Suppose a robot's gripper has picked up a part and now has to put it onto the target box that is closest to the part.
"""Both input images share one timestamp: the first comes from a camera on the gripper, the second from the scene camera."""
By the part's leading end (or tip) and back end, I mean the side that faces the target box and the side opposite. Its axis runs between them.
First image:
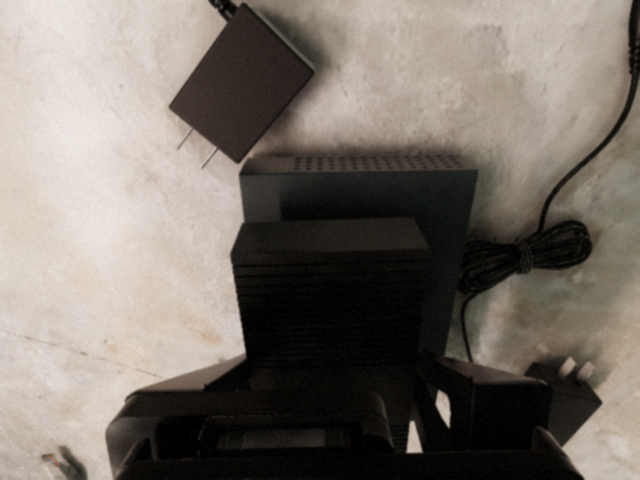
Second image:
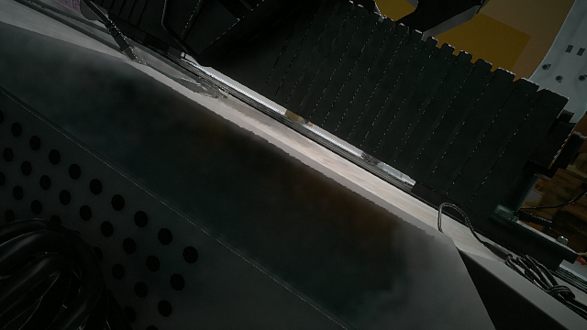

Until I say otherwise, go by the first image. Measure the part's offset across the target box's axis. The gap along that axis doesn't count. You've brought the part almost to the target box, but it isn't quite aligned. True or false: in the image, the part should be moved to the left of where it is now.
False
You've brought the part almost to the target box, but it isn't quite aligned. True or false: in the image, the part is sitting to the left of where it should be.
True
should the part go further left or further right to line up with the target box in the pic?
further right
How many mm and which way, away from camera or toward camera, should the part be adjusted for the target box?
3.5 mm toward the camera.
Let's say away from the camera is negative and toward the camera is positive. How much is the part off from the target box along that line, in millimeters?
-3.5 mm
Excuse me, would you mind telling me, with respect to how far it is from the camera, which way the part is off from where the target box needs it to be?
Too far from the camera
